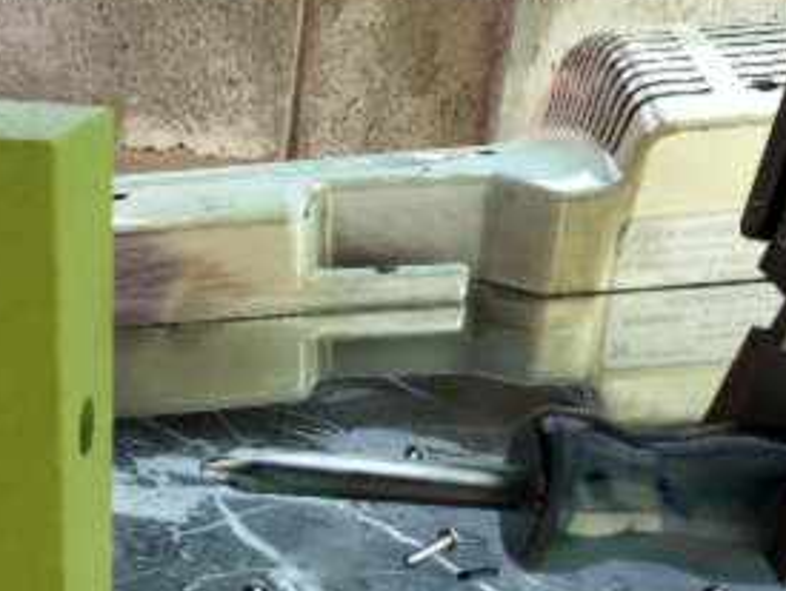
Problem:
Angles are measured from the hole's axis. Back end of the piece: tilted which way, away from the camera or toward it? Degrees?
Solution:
Away from the camera, 7°
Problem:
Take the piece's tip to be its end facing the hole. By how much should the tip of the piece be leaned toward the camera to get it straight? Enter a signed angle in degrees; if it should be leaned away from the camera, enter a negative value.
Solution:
-7°
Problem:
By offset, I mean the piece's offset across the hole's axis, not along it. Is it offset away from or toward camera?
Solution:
Toward
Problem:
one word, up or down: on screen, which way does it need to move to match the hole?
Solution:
up
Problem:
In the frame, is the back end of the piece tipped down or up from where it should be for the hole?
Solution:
up
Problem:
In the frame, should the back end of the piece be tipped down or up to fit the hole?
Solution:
down
